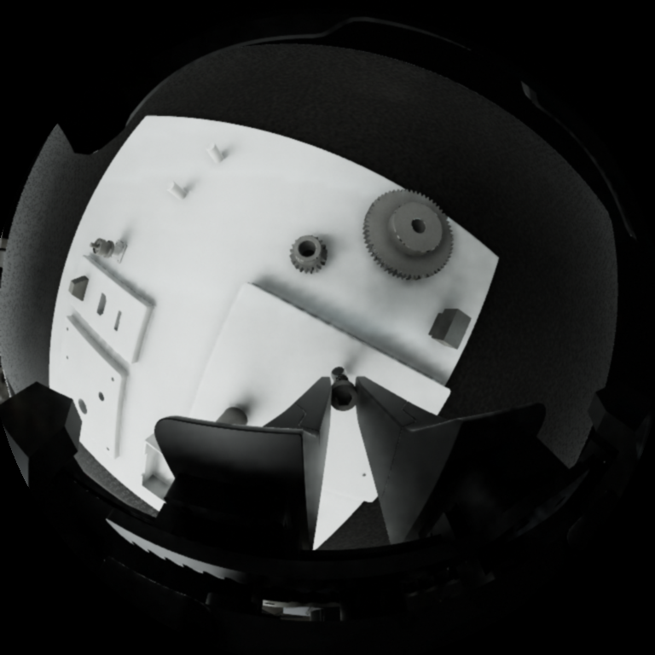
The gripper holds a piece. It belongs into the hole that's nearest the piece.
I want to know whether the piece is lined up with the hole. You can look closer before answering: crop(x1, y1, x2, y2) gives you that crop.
crop(300, 330, 400, 430)
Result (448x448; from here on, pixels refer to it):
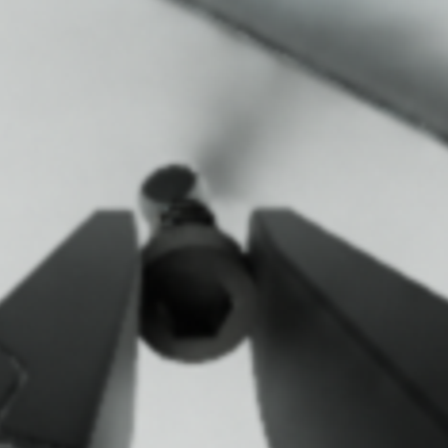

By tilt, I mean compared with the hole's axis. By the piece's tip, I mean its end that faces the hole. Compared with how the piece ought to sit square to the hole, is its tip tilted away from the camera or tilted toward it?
Away from the camera

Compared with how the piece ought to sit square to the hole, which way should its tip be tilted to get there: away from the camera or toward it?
Toward it

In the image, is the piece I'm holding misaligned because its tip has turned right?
Yes

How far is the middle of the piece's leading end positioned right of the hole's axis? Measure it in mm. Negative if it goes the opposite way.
0.0

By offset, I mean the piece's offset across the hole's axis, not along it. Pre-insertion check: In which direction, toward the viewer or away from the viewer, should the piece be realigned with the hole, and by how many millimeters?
Toward the viewer, 1.9 mm
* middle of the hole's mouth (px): [174, 199]
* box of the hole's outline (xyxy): [139, 165, 208, 231]
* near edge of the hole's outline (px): [164, 167]
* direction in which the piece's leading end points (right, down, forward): [0.02, -0.05, 1.00]
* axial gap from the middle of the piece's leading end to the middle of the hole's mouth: 7.4 mm
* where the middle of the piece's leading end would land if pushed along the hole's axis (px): [178, 212]
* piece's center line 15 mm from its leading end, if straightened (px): [195, 268]
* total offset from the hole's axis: 1.9 mm
